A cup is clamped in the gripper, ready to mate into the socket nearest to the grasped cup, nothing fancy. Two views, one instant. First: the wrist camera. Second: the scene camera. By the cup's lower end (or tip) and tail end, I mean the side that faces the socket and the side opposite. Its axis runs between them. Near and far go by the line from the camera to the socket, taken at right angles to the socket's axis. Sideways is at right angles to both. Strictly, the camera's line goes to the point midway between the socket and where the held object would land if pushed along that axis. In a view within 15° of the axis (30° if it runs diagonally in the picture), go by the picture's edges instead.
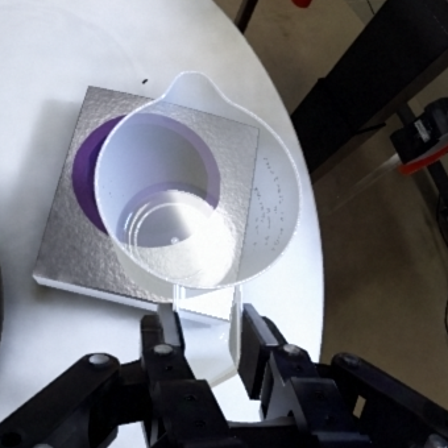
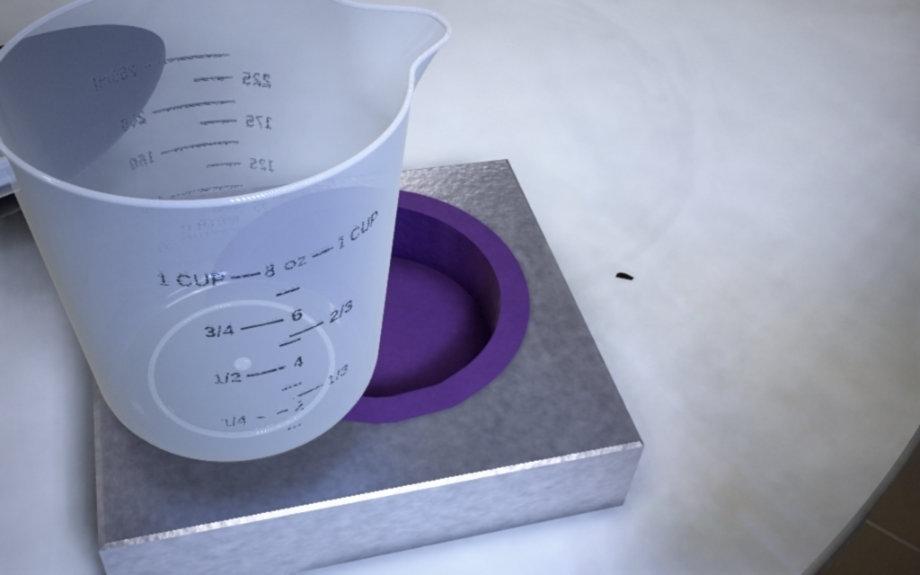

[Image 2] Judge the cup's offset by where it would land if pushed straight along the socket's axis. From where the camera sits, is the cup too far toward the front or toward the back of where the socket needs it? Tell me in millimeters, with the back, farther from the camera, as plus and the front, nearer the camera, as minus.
-28.3 mm
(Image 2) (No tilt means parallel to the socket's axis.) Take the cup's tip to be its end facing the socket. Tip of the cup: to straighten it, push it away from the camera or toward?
Away
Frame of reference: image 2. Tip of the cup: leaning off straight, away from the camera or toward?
Toward
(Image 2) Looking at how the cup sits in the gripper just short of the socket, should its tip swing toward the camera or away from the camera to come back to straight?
Its tip should swing 3° away from the camera.
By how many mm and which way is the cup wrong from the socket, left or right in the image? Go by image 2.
34.1 mm left
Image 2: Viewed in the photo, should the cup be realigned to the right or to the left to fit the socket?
Right
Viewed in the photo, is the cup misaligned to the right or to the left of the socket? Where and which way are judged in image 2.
Left
